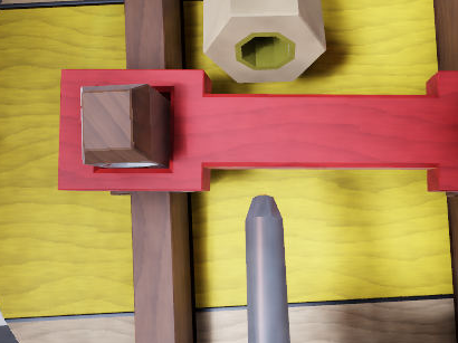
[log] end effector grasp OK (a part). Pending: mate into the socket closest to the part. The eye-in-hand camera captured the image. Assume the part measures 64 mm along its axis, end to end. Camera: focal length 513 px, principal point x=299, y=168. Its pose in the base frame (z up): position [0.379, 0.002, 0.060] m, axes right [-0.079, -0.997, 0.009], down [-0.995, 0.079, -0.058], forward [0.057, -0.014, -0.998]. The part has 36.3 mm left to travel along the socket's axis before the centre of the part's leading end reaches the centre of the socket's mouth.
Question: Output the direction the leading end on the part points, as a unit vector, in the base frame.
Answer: [0.93, -0.01, -0.36]

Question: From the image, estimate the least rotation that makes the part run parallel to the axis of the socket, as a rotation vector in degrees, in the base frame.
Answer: [0, 0, 0]

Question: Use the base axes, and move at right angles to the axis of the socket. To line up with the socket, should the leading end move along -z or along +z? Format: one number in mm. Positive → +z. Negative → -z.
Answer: -2.9

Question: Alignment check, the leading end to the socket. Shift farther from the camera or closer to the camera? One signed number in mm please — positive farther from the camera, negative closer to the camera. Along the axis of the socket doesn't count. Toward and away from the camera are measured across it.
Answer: 3.0

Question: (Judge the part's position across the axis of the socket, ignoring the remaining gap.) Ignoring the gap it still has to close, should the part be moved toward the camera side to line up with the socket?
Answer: No

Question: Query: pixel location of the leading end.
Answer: x=262, y=197

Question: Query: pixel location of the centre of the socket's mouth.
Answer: x=265, y=52

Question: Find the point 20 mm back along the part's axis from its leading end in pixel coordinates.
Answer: x=267, y=305

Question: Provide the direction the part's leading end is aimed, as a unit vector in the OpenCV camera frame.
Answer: [-0.07, -0.91, 0.41]

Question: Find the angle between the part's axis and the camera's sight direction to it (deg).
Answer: 69 degrees

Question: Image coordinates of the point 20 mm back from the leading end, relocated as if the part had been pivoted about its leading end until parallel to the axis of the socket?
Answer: x=267, y=305

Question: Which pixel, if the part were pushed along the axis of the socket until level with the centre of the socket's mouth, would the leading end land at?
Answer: x=255, y=43
